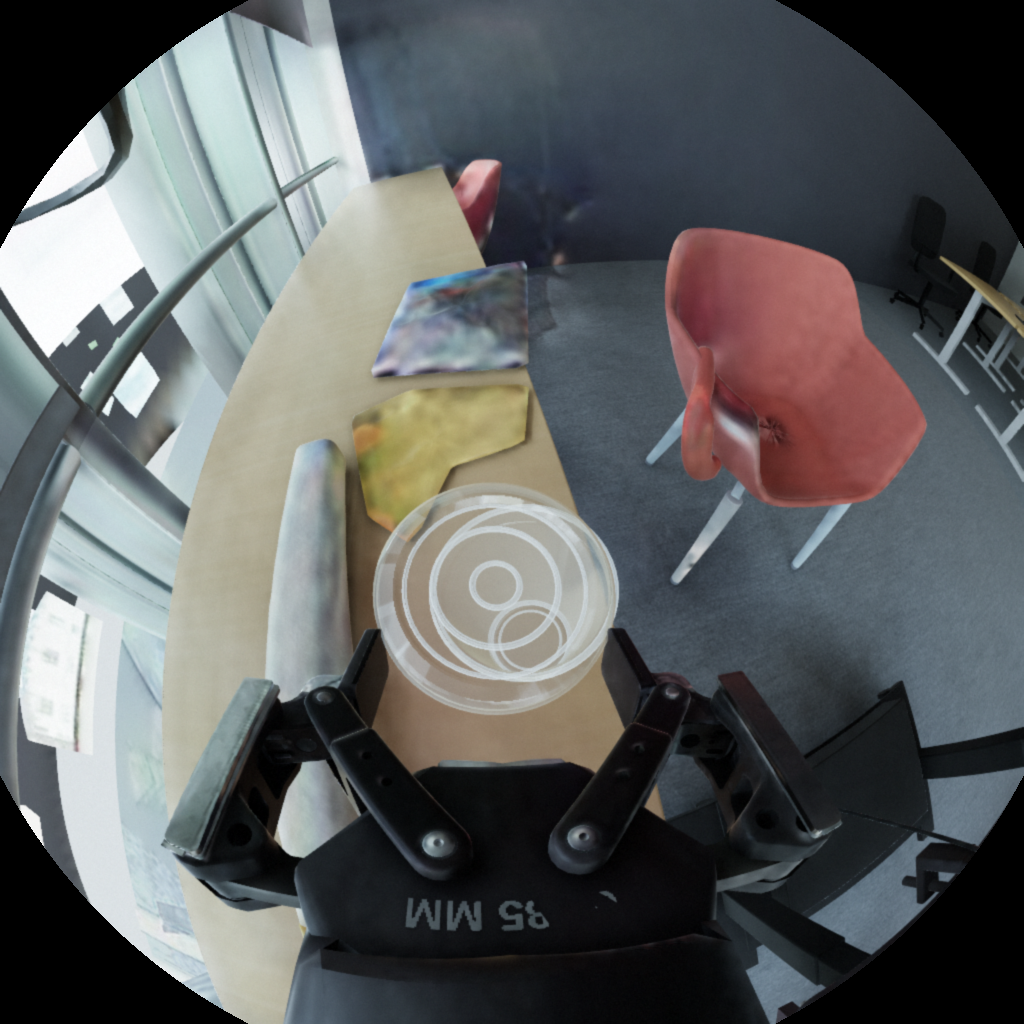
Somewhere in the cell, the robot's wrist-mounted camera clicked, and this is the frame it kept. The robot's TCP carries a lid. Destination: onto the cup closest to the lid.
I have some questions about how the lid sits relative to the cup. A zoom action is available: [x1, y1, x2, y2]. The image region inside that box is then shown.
[320, 440, 740, 860]
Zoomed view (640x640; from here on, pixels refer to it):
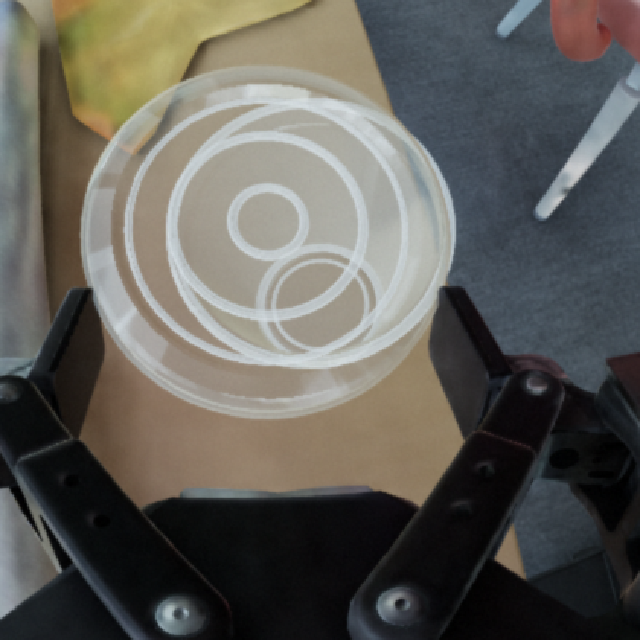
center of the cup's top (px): (308, 220)
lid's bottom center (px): (266, 231)
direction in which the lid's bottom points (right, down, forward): [-0.09, 0.50, 0.86]
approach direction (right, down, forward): [0.08, 0.52, 0.85]
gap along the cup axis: 31 mm

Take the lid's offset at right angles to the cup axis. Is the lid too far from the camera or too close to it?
Too close to the camera, by 12 mm.

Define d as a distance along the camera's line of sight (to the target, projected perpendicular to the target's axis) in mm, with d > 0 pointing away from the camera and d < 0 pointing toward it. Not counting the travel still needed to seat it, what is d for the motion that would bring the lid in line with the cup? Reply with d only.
12

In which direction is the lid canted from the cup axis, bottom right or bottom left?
left

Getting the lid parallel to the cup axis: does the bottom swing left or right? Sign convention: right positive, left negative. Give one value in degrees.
9

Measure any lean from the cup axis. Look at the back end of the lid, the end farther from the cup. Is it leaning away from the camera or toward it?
Toward it

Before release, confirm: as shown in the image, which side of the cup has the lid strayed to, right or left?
Left
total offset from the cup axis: 17 mm
